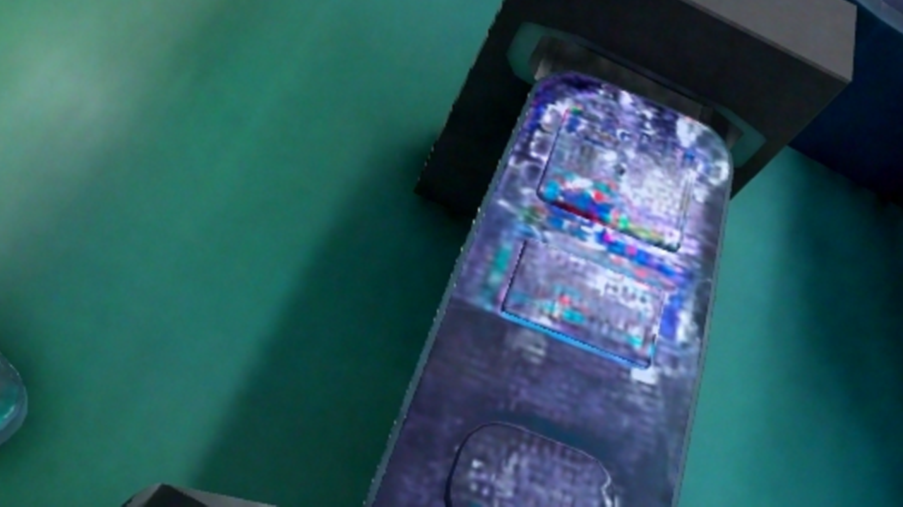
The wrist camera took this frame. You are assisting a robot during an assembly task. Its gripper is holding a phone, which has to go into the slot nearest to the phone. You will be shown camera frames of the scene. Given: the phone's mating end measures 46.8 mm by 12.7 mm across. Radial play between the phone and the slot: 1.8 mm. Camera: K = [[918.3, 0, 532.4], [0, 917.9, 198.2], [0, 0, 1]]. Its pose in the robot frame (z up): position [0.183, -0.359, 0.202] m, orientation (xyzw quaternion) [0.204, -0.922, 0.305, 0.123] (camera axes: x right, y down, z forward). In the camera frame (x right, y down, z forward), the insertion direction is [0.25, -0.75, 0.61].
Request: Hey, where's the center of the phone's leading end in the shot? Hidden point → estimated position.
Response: (636, 107)
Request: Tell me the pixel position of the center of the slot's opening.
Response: (634, 99)
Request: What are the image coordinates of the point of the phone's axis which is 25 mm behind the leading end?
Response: (613, 188)
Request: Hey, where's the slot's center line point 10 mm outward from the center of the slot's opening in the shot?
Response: (625, 131)
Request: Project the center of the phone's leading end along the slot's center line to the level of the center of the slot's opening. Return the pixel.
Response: (638, 100)
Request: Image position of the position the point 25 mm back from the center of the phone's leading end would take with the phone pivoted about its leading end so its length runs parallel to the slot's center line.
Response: (613, 192)
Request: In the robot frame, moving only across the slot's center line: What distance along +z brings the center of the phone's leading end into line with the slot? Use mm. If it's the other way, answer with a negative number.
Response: -0.4
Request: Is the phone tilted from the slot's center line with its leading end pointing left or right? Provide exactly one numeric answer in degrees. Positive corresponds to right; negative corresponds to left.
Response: +1
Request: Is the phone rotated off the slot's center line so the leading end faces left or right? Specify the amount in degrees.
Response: 1 degree right
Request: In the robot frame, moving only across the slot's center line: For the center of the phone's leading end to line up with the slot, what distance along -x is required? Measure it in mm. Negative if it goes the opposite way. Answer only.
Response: -0.8
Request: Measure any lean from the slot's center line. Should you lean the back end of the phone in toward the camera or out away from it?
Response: away
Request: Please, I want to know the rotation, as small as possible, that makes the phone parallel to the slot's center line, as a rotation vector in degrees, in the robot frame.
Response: [-2, 0, 1]
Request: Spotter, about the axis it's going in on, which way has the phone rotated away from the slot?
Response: Counterclockwise
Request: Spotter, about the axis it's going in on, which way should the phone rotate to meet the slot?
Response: Clockwise
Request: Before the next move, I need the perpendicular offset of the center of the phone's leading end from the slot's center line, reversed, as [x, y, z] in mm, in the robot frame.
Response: [0.8, 0.0, -0.4]
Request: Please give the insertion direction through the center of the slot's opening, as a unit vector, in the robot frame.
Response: [0.05, -1.00, 0.00]
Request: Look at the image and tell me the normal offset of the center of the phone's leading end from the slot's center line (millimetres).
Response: 0.9
